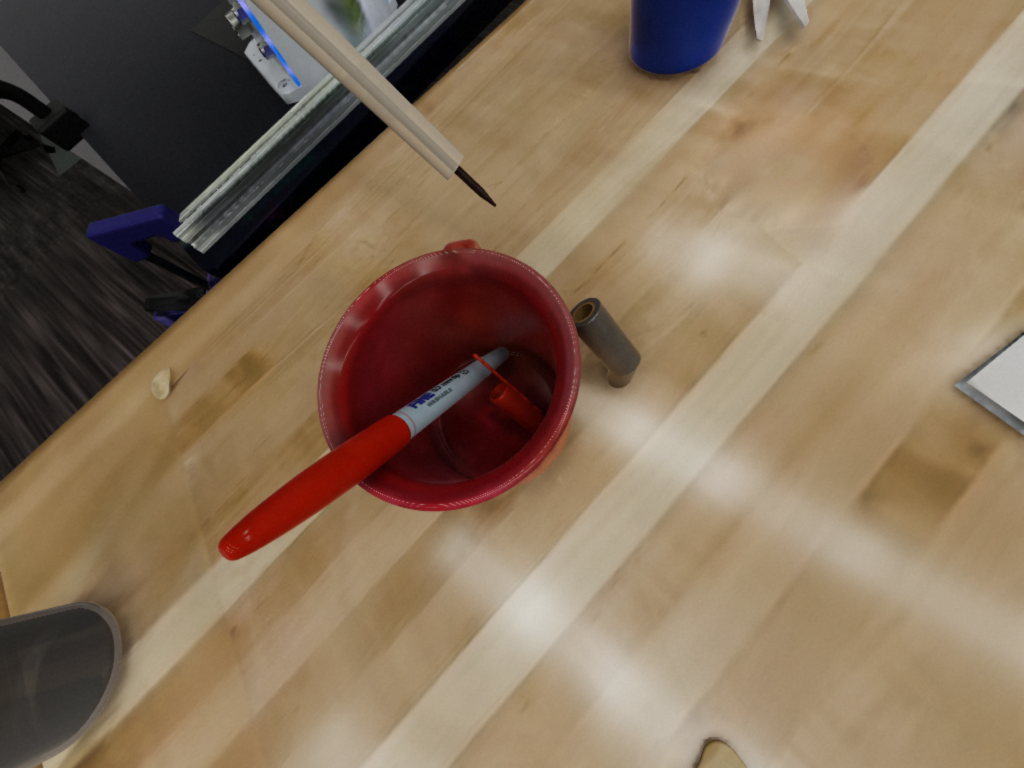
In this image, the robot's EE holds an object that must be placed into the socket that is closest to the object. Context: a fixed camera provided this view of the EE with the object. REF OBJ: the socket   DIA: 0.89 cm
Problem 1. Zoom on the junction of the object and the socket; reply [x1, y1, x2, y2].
[380, 60, 700, 380]
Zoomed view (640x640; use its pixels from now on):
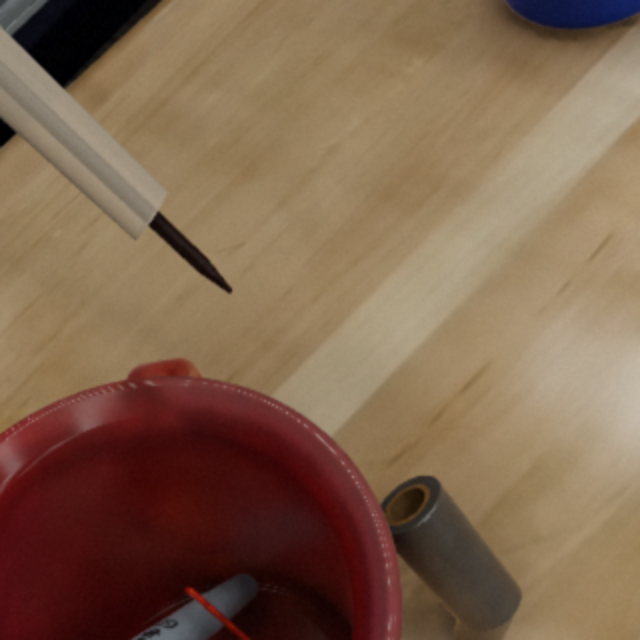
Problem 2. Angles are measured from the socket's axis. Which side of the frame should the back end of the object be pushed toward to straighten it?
Right
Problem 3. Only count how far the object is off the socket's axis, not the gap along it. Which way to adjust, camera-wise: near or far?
Far.
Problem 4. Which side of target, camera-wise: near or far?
Near.
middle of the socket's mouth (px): (406, 504)
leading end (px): (231, 292)
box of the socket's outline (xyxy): [388, 488, 425, 521]
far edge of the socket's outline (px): (399, 496)
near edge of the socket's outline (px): (413, 513)
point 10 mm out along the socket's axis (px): (380, 473)
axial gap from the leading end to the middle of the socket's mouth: 55 mm
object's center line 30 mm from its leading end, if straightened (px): (84, 114)
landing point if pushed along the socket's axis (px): (410, 508)
